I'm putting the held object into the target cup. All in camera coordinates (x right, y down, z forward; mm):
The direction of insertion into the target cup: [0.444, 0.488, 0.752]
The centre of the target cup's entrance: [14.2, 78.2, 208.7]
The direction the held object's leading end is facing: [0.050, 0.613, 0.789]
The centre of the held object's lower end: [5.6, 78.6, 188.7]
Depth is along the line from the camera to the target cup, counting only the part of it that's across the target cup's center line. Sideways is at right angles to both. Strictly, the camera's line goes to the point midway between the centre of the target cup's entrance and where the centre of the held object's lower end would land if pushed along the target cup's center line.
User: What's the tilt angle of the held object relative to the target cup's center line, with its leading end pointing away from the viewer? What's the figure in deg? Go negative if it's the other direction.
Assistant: 19
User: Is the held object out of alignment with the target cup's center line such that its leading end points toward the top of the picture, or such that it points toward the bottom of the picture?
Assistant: Down
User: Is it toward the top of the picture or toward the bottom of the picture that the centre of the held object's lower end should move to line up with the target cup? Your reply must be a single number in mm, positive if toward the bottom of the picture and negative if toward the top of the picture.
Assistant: -10.2
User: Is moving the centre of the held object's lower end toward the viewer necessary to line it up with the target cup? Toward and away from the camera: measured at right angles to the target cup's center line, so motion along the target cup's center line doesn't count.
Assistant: No
